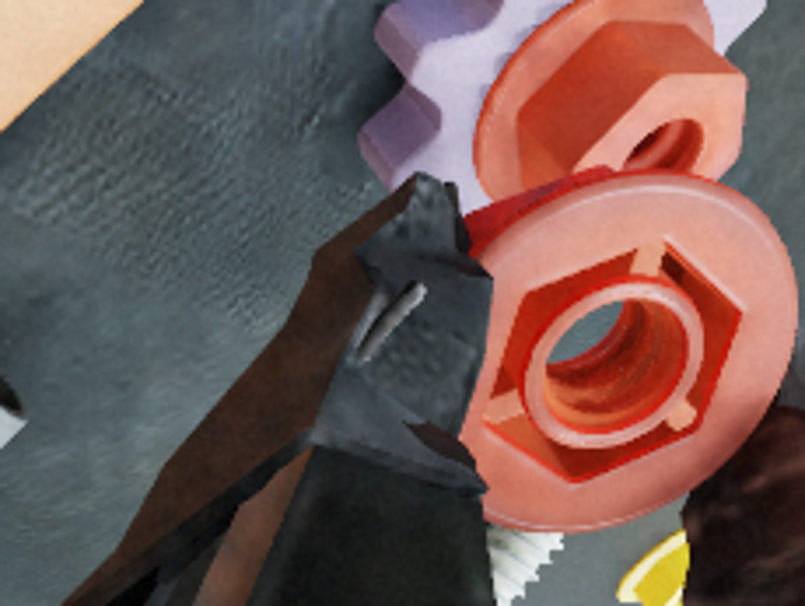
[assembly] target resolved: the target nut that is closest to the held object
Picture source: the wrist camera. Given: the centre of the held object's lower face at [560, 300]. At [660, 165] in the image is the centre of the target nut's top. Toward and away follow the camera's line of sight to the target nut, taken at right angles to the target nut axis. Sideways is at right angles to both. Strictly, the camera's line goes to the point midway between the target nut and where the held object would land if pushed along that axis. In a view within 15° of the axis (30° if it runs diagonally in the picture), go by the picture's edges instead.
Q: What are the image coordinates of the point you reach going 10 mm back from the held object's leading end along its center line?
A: [606, 355]
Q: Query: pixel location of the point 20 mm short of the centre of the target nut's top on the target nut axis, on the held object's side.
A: [778, 279]
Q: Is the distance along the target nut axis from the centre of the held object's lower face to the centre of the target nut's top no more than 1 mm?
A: No
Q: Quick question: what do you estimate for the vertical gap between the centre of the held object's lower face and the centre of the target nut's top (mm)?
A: 15.4 mm
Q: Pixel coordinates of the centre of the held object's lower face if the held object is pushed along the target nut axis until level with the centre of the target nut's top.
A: [472, 195]
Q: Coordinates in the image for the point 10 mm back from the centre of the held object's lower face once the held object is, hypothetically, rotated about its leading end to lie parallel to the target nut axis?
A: [625, 377]
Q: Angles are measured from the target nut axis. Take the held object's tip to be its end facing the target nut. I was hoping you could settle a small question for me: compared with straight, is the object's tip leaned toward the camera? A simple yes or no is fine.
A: No
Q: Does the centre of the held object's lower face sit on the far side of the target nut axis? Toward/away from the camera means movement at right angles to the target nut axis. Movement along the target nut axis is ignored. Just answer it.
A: No
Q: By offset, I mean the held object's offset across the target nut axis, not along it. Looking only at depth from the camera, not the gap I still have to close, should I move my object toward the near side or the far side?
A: Toward the far side.
